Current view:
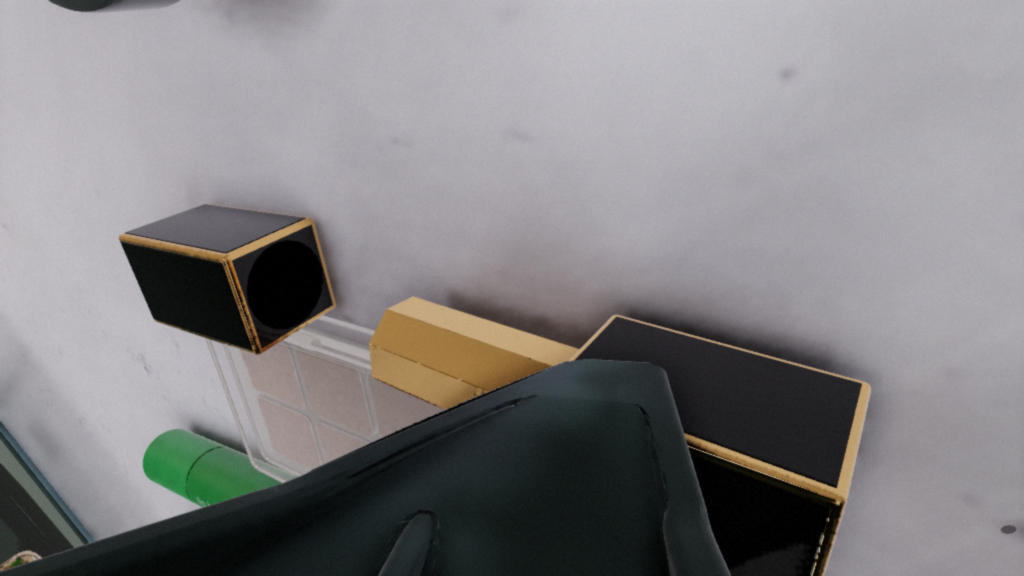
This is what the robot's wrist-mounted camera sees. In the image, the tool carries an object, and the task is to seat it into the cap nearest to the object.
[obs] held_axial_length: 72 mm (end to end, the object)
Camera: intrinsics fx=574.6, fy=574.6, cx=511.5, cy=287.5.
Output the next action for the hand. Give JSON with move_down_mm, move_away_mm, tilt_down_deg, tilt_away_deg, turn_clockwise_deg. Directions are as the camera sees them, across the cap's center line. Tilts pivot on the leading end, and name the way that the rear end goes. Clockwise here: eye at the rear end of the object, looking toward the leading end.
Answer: {"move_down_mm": -5.5, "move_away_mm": -2.7, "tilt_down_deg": -5, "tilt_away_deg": 2, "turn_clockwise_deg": 0}
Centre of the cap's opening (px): (287, 285)
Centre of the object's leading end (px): (403, 342)
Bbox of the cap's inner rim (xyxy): [246, 239, 322, 329]
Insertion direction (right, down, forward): [-0.86, -0.15, 0.49]
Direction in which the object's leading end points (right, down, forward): [-0.82, -0.23, 0.52]
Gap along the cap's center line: 31.1 mm
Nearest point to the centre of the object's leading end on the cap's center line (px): (401, 310)
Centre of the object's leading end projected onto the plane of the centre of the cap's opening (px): (290, 313)
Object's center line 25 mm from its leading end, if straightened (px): (521, 372)
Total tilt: 5 degrees
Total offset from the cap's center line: 6.1 mm
